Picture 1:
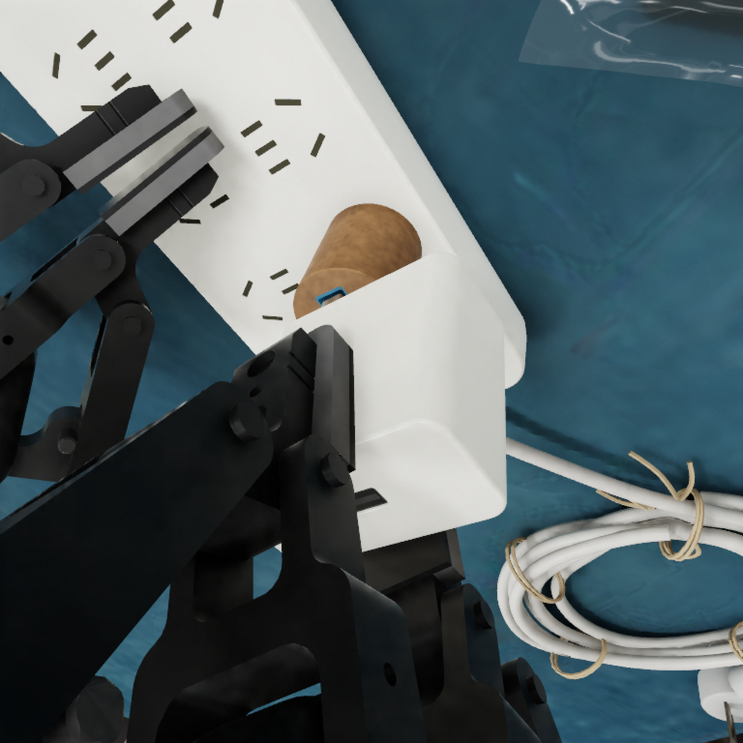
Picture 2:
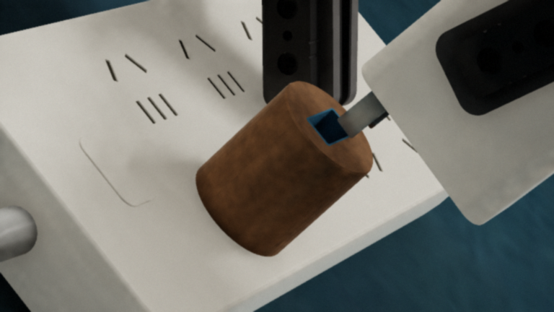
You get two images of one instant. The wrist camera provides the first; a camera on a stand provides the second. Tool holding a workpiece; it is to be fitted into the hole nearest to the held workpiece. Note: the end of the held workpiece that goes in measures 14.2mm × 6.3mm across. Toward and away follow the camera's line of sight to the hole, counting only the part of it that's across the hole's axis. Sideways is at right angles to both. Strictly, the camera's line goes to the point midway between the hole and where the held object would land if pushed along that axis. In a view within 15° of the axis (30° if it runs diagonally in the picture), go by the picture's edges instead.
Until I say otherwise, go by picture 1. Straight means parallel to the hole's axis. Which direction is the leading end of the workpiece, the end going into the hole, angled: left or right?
left
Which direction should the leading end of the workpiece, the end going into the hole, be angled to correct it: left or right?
right
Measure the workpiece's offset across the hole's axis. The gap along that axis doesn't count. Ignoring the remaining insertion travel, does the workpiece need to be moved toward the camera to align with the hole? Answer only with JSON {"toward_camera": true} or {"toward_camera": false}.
{"toward_camera": false}
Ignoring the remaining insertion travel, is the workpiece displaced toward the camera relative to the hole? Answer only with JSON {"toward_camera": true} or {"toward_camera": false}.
{"toward_camera": true}
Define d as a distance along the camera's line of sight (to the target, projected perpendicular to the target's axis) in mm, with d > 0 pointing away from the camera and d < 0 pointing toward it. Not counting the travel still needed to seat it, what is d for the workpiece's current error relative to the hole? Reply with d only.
-4
